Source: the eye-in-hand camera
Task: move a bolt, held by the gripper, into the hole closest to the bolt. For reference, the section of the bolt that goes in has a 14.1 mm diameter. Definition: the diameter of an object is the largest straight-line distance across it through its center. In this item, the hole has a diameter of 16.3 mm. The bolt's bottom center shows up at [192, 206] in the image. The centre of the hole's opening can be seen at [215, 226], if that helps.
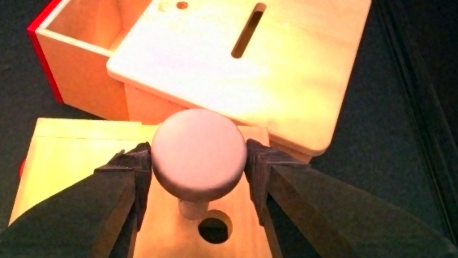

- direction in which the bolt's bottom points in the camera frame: [-0.01, 0.55, 0.83]
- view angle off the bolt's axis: 22°
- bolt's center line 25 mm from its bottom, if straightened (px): [196, 184]
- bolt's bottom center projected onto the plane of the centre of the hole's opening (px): [192, 211]
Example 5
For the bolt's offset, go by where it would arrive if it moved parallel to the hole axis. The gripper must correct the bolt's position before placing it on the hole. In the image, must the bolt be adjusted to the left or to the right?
To the right
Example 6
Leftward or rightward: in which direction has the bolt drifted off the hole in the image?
Leftward
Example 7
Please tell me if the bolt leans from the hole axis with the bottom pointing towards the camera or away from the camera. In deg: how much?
1° towards
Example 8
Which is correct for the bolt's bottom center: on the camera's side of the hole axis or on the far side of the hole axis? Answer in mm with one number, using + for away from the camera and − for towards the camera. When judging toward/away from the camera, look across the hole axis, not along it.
4.3
